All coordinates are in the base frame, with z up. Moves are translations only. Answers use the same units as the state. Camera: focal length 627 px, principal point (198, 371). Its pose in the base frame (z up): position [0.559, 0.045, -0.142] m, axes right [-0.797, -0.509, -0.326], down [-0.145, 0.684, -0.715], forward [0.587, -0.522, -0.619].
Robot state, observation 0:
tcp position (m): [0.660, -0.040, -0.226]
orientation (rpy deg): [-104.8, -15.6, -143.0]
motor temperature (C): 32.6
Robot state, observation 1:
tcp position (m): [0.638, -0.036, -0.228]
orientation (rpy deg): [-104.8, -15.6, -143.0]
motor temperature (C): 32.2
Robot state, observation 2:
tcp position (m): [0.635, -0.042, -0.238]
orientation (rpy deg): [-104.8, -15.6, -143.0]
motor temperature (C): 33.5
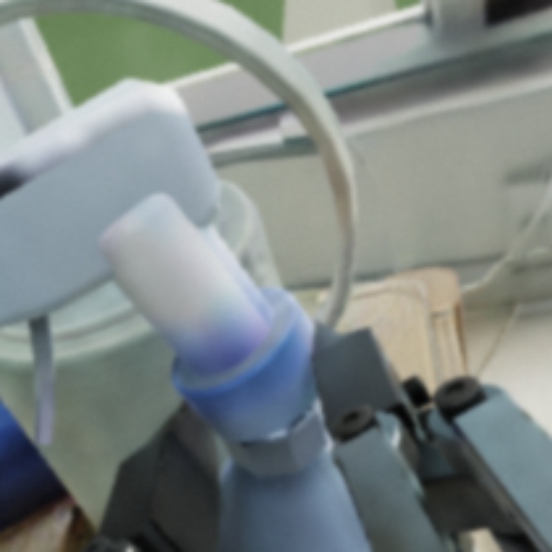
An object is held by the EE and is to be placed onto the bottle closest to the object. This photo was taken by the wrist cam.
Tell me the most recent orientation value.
[-104.8, -15.6, -143.0]

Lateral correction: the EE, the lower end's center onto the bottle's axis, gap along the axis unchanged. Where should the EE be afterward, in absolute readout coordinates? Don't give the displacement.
[0.641, -0.046, -0.238]

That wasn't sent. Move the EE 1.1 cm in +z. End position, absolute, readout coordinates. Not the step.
[0.635, -0.042, -0.227]

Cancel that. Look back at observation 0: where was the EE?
[0.660, -0.040, -0.226]
